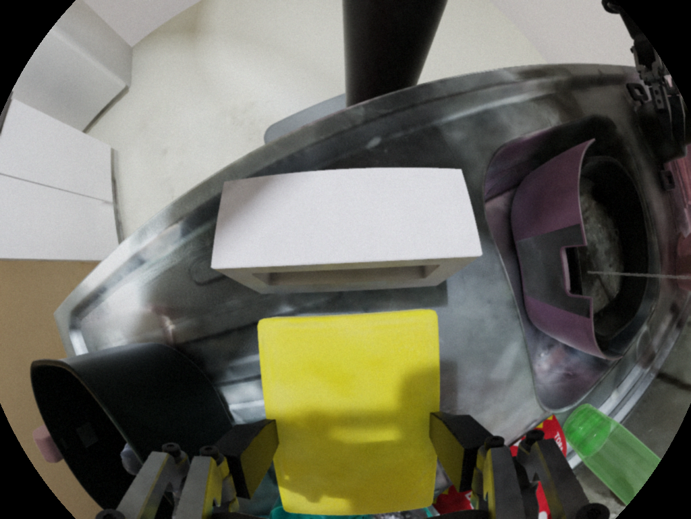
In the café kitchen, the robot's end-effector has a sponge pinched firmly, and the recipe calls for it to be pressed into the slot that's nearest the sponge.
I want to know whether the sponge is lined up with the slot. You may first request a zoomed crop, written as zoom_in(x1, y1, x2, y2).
zoom_in(70, 119, 470, 519)
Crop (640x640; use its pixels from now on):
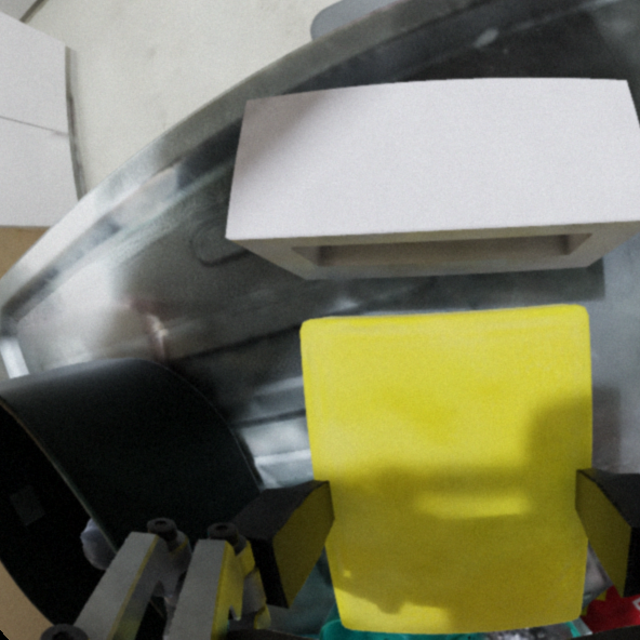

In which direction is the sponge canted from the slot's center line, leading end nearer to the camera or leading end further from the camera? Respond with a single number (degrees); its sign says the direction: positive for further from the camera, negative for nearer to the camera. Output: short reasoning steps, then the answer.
If it were straight, the sponge would be seen about 85° from end-on
It's seen about 92° from end-on
Its rear end leans 92 - 85 = 7° further from the camera, so its leading end points nearer to the camera
Answer: -7

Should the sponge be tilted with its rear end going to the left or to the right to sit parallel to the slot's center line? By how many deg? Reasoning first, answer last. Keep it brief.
Leading end at (443, 313)
50 mm back along its center line: (452, 468)
If it were straight, that would be at (450, 474)
The difference has a component of 2.6 px to the right
At about 3.29 px/mm, that's 2.6 / 3.29 = 0.8 mm
Its rear end leans asin(0.8 / 50) = 1° that way, so its leading end points to the left
Answer: 1° left
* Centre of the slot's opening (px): (441, 252)
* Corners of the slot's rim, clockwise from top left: (288, 247), (594, 232), (568, 255), (318, 266)
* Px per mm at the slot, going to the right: 3.2
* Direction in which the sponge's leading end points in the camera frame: [-0.06, -0.98, 0.17]
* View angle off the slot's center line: 77°
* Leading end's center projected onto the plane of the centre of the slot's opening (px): (440, 252)
